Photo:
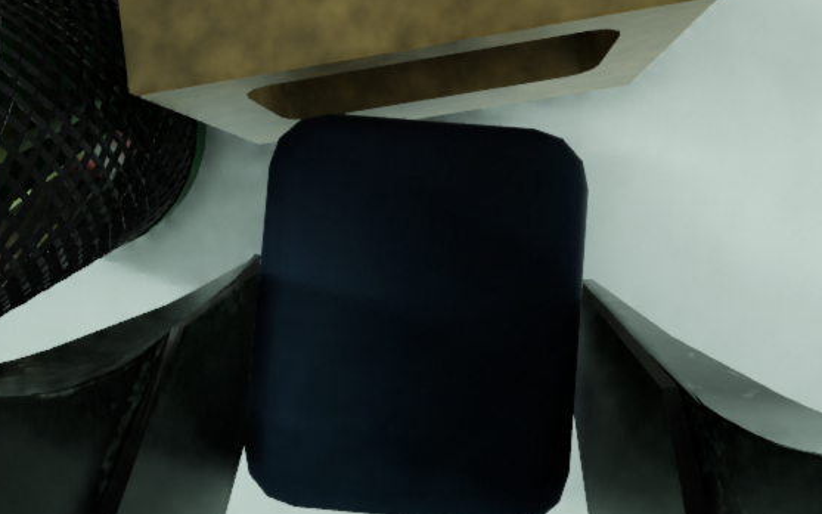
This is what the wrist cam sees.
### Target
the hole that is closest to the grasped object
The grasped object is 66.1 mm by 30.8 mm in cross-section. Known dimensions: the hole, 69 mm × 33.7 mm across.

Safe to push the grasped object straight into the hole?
No. Swing the grasped object's back end 13° to the right, pivoting on its leading end. Roll it 5° anticlockwise, as seen from its back end. Move the grasped object 2 mm to the right and 15 mm toward the viewer. Then slide it straight in.
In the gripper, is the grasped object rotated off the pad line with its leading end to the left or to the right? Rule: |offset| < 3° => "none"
none
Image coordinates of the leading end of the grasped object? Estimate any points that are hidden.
(431, 128)
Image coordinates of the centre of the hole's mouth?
(432, 80)
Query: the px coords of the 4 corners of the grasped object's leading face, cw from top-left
(301, 107), (565, 127), (541, 145), (321, 129)
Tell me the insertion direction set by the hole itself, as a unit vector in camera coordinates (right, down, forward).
[-0.14, -0.99, 0.05]
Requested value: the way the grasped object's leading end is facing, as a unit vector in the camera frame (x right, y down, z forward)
[0.08, -1.00, 0.05]
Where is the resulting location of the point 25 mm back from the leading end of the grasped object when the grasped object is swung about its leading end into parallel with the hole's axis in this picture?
(448, 240)
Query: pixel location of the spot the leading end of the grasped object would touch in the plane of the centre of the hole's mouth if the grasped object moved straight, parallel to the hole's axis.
(427, 97)
